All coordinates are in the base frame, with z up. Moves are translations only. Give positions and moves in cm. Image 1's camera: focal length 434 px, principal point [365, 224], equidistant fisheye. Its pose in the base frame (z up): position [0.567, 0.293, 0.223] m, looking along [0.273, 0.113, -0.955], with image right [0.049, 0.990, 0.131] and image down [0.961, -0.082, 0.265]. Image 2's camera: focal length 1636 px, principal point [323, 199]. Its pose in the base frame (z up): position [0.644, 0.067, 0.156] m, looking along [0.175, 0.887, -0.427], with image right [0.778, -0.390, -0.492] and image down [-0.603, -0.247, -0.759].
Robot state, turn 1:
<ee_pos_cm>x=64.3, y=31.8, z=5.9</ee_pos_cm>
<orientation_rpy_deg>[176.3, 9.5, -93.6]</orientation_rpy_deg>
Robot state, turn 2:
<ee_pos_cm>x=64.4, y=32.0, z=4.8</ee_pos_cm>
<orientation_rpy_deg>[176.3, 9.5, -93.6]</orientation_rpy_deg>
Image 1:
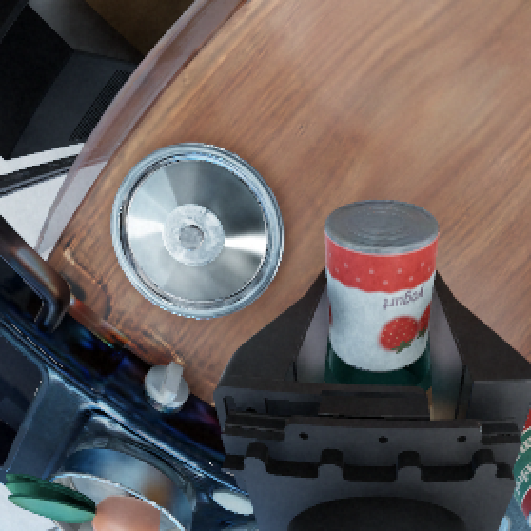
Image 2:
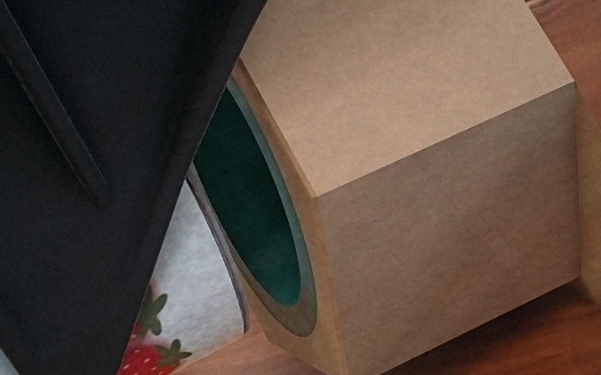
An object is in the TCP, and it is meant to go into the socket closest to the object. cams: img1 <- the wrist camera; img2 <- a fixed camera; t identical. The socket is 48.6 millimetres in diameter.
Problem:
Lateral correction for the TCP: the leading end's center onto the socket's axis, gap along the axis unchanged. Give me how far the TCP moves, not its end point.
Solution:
x=0.1, y=0.0, z=0.3
